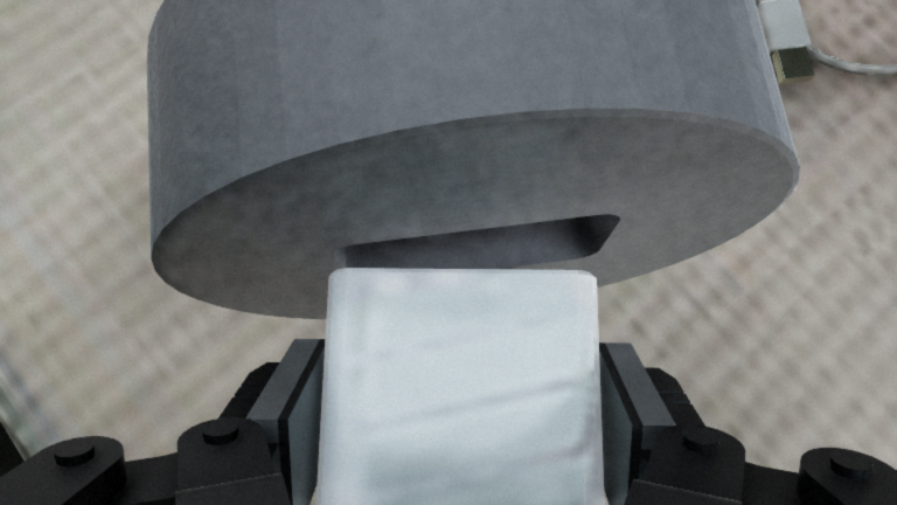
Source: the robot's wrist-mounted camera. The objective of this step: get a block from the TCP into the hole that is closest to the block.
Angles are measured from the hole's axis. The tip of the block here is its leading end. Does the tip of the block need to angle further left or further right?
Further left
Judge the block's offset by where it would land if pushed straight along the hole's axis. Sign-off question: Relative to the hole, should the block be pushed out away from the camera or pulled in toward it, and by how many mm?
Out away from the camera, 3.0 mm
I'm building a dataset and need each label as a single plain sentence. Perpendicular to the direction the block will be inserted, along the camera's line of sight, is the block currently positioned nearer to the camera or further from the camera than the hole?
It is positioned nearer to the camera.
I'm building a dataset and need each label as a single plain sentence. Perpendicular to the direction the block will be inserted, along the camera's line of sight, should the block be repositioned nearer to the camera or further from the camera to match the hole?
It should be repositioned further from the camera.
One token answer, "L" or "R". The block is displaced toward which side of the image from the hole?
L
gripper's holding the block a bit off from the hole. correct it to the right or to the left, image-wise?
to the right
